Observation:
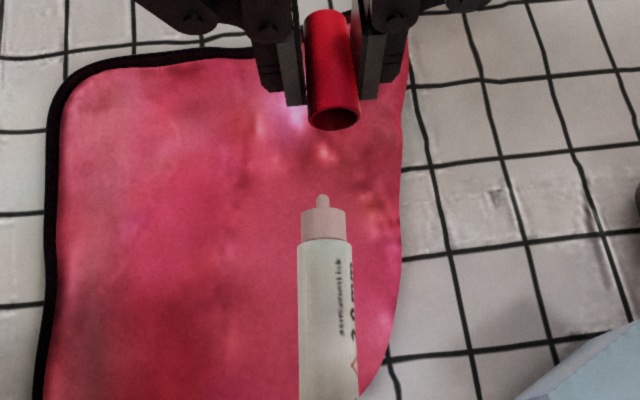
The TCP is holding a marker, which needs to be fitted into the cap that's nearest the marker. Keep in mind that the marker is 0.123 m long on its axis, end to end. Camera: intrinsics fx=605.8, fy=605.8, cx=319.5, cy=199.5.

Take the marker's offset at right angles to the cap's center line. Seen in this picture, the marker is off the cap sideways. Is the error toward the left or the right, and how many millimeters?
Toward the left, 5.8 mm
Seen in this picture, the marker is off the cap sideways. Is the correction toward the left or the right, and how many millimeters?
Toward the right, 5.8 mm
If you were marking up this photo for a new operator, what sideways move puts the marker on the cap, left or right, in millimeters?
Right, 5.8 mm
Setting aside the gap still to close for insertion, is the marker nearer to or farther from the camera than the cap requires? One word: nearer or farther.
nearer
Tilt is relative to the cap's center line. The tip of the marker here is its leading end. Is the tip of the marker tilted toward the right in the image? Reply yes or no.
yes
